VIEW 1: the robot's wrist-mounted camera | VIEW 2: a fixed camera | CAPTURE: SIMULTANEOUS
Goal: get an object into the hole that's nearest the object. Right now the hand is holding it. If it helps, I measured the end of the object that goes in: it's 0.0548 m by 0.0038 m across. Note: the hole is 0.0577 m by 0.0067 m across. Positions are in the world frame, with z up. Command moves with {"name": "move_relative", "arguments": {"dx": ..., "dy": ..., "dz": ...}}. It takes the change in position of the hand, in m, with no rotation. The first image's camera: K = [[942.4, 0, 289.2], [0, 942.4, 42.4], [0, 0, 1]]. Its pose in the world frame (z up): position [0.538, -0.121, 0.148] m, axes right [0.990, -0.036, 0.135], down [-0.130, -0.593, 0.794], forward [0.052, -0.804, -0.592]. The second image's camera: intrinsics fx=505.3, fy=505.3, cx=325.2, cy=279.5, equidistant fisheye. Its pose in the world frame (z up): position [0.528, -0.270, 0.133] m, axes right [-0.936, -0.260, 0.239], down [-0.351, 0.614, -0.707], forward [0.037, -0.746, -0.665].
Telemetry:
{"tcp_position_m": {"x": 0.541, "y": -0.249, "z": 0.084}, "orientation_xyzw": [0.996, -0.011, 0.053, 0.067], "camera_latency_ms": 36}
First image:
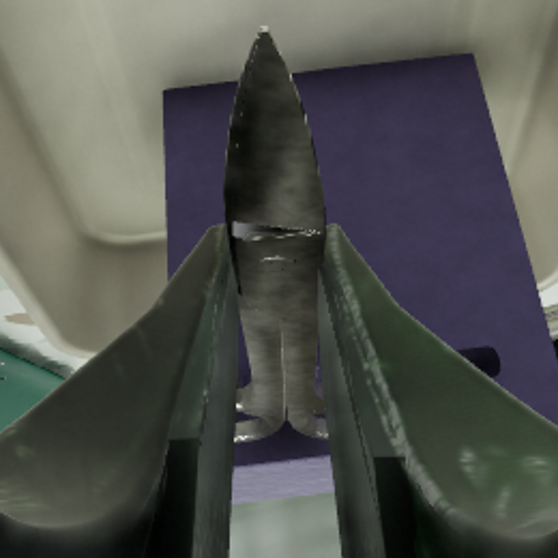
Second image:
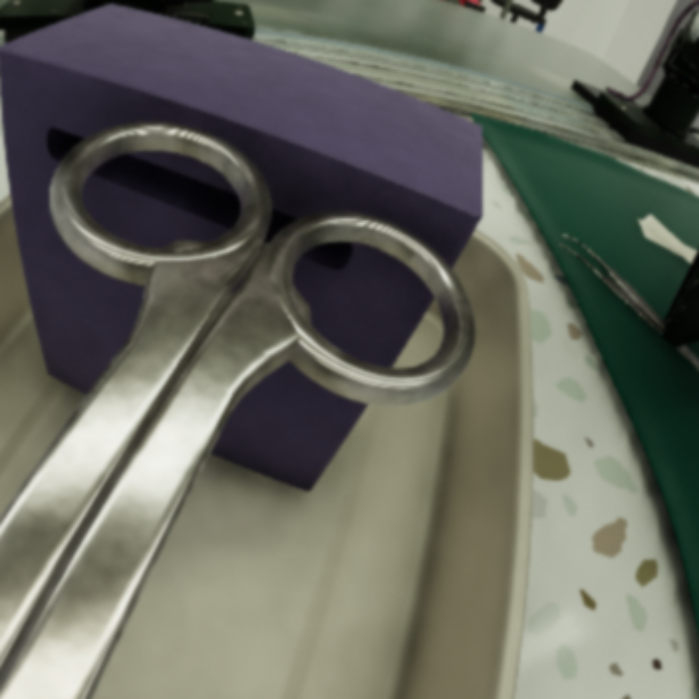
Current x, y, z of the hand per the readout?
{"x": 0.541, "y": -0.249, "z": 0.084}
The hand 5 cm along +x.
{"name": "move_relative", "arguments": {"dx": 0.050, "dy": 0.000, "dz": 0.000}}
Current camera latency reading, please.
36 ms
